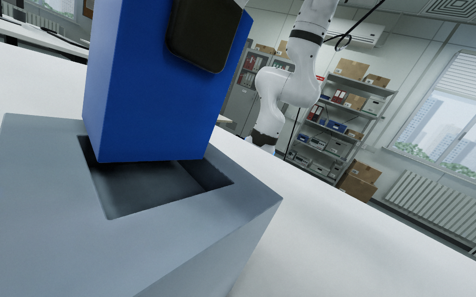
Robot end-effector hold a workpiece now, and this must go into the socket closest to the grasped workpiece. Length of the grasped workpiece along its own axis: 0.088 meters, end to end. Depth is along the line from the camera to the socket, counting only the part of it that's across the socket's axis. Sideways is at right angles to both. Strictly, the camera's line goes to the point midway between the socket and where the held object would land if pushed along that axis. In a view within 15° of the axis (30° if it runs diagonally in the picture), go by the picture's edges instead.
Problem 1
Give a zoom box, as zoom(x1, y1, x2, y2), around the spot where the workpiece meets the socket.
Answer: zoom(0, 7, 290, 297)
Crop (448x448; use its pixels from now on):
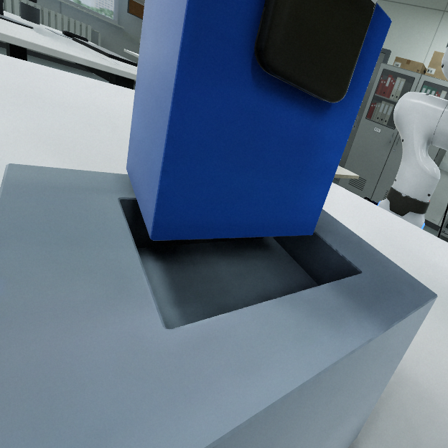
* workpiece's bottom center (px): (224, 204)
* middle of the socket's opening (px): (250, 238)
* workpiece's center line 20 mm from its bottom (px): (238, 147)
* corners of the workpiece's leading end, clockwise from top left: (125, 168), (260, 186), (313, 235), (150, 242)
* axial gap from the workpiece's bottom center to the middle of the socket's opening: 1.9 mm
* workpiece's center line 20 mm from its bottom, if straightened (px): (237, 147)
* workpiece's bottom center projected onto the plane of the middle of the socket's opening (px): (223, 209)
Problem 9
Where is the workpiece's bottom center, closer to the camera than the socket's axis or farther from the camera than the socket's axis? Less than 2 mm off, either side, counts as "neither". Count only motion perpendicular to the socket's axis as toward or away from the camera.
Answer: farther
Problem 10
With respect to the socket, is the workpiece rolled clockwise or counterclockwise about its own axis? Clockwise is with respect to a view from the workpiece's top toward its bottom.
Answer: clockwise
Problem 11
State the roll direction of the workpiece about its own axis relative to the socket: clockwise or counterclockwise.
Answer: clockwise
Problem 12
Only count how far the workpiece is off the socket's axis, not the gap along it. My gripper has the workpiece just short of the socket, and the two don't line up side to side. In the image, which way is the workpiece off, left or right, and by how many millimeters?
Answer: Left, 9.4 mm
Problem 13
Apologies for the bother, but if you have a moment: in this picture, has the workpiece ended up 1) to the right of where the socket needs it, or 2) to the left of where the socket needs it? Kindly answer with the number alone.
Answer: 2
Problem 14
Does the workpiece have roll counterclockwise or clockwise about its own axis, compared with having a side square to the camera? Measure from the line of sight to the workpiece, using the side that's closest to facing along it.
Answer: counterclockwise
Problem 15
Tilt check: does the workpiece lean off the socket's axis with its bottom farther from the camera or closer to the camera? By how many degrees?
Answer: 0°
